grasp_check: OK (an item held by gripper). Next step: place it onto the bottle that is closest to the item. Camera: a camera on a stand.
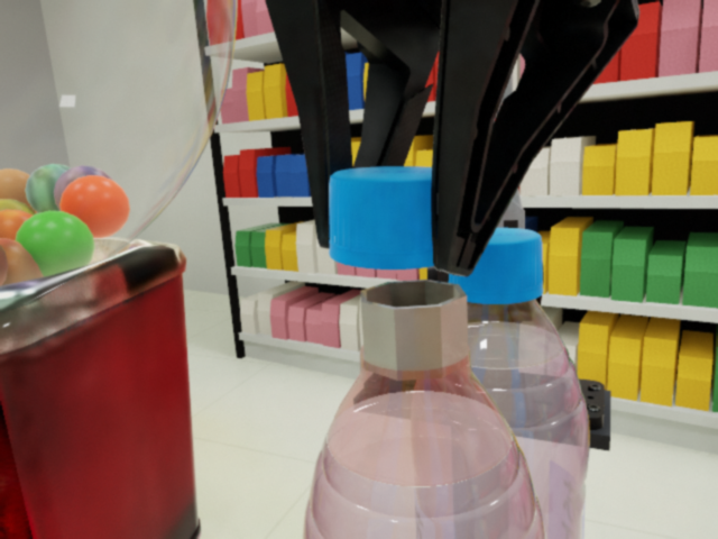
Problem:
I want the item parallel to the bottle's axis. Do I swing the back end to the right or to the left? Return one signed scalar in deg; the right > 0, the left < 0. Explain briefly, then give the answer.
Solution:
Bottom at [393, 252]
10 mm back along its center line: [393, 211]
If it were straight, that would be at [391, 211]
The difference has a component of 2.0 px to the right
At about 4.18 px/mm, that's 2.0 / 4.18 = 0.5 mm
Its back end leans asin(0.5 / 10) = 3° that way, so its bottom points to the left
=> -3
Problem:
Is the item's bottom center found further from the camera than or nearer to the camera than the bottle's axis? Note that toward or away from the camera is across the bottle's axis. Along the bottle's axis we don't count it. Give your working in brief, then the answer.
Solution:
Bottom at [393, 252], bottle at [411, 292]
Gap along the axis ≈ 8.3 mm
Pushed straight on, it lands at [394, 285]
Its miss has a component of 8.4 px further from the camera
Scale that way ≈ 1.09 px/mm
Offset = 8.4 / 1.09 = 7.7 mm
=> Further
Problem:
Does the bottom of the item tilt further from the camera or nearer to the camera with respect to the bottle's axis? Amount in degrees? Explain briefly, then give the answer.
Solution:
If it were straight, the item would be seen about 79° from end-on
It's seen about 76° from end-on
Its back end leans 79 - 76 = 3° nearer to the camera, so its bottom points further from the camera
=> 3° further
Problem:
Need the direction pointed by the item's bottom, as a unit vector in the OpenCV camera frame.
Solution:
[0.02, 0.96, 0.27]
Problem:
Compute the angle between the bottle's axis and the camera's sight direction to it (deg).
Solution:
74
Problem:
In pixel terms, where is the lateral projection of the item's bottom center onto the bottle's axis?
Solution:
[410, 258]
